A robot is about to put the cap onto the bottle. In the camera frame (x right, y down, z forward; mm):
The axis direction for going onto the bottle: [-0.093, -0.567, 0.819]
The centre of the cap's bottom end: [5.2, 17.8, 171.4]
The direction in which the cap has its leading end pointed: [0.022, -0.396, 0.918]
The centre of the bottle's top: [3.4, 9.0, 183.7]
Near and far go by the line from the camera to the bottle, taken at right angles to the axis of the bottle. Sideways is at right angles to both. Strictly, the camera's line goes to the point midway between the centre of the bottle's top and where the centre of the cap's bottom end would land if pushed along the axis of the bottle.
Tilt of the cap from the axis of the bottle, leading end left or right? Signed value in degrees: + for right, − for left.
4.7
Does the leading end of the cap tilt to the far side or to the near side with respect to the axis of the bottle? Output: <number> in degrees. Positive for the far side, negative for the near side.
12.3
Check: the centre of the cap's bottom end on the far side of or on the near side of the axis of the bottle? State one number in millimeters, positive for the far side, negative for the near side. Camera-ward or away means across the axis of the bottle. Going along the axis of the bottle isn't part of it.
0.2
